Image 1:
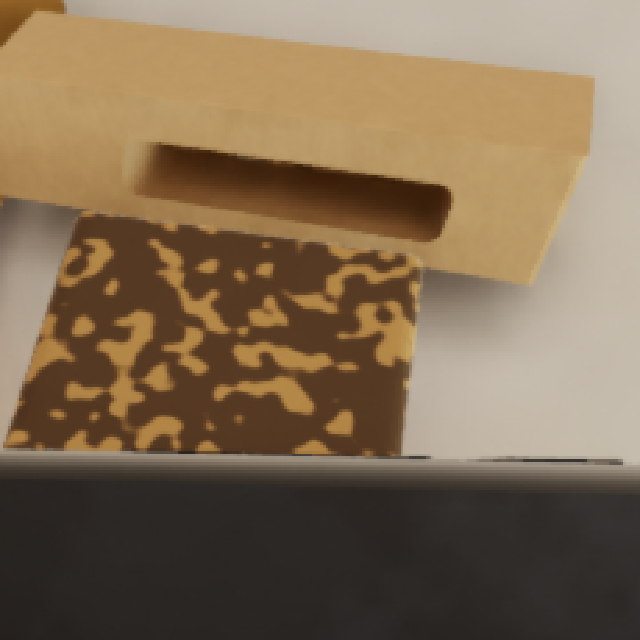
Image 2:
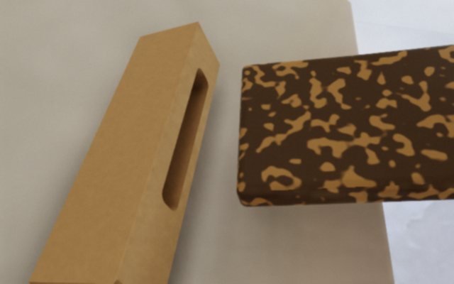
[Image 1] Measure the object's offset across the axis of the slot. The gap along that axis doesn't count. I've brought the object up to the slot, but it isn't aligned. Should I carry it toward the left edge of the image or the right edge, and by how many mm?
The right edge, 1.7 mm
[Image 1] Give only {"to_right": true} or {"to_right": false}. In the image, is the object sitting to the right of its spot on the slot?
{"to_right": false}
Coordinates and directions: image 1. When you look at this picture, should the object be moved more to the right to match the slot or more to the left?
right
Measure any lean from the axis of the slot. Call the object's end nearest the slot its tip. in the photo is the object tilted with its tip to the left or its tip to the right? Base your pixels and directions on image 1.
left
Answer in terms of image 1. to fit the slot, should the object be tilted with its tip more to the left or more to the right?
right
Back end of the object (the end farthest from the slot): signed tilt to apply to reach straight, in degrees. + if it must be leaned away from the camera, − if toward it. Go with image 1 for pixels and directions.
-10.5°
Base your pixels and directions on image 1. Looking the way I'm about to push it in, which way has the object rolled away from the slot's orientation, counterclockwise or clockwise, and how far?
Clockwise, 2.7°.
